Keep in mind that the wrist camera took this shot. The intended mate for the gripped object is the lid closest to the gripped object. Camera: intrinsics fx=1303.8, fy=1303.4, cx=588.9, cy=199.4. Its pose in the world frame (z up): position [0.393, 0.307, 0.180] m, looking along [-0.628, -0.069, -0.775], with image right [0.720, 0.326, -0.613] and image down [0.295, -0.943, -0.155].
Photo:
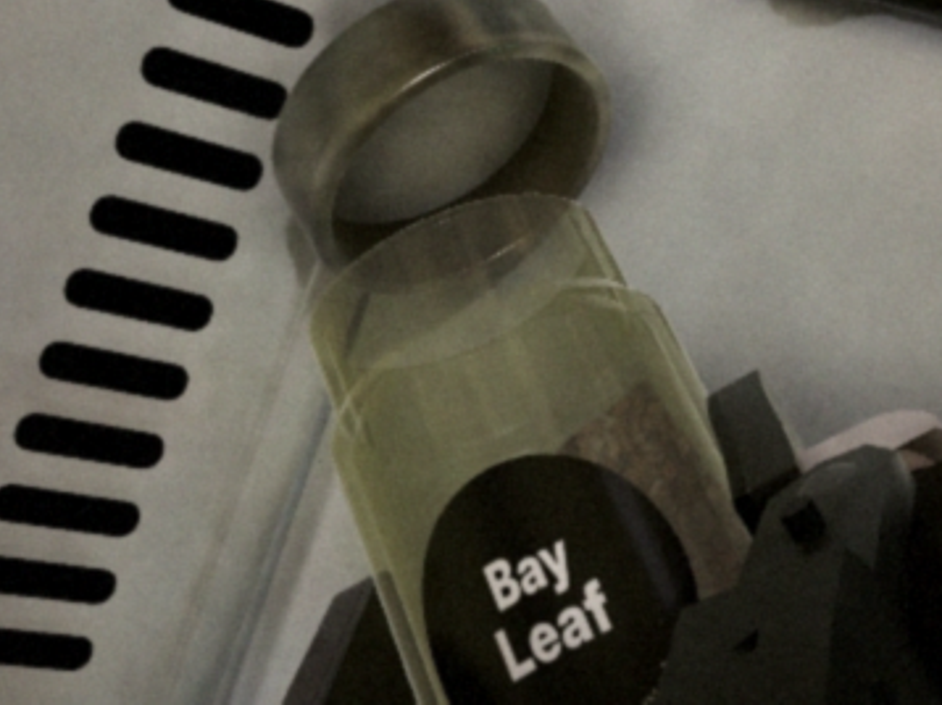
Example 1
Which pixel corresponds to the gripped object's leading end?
(457, 288)
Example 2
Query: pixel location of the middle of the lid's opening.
(471, 179)
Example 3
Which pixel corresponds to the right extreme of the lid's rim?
(595, 95)
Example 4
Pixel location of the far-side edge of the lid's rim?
(514, 247)
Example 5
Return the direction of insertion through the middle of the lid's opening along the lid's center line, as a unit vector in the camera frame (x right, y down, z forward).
[-0.52, -0.67, 0.53]
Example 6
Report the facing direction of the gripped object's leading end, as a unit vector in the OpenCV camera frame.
[-0.41, -0.78, 0.48]
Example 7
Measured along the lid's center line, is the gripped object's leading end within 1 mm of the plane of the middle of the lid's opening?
no
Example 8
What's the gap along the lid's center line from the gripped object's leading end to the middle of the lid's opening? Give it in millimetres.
12.4 mm
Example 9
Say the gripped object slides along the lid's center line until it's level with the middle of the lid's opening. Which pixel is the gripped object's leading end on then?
(413, 220)
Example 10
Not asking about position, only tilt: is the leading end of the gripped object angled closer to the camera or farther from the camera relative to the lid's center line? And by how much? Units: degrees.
closer, 4°
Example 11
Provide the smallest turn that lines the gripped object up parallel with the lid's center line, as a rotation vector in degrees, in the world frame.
[0, 0, 9]
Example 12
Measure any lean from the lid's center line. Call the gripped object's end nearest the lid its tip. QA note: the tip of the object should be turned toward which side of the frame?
Left
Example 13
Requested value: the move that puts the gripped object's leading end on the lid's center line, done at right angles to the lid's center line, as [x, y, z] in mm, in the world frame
[3.5, 7.5, -4.2]
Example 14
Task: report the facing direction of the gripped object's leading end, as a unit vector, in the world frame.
[-0.82, 0.57, 0.00]
